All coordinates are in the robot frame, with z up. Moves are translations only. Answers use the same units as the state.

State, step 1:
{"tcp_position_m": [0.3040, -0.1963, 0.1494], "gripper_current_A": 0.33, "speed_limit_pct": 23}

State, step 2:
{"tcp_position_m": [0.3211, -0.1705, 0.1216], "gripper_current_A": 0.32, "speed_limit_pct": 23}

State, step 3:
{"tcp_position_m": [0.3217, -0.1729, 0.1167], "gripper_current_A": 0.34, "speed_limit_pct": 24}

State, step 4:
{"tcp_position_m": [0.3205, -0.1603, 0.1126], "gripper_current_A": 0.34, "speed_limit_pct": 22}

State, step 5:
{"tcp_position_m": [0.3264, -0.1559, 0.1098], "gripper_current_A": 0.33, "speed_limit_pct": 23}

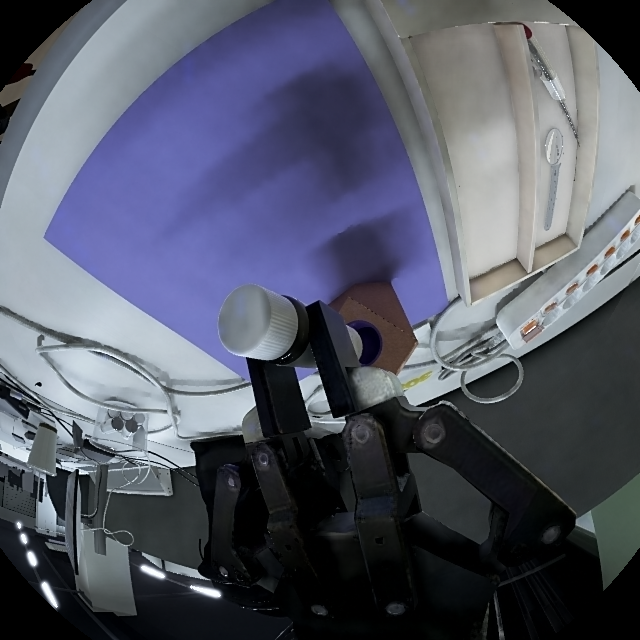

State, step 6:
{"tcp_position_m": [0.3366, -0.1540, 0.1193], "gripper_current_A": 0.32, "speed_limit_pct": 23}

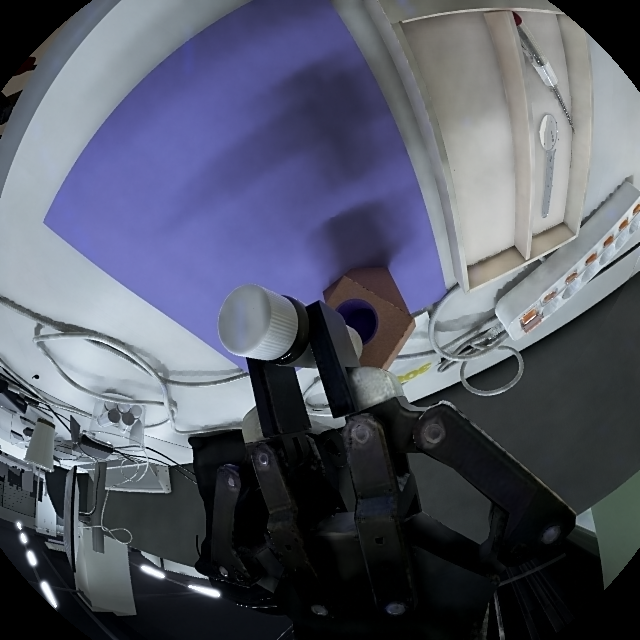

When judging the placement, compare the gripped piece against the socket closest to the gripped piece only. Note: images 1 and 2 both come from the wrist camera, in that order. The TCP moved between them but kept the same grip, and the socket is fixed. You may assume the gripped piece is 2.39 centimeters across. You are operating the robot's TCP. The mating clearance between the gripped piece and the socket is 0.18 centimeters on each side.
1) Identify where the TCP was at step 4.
[0.3205, -0.1603, 0.1126]
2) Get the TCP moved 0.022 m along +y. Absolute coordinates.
[0.3366, -0.1320, 0.1193]
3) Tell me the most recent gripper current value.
0.32 A
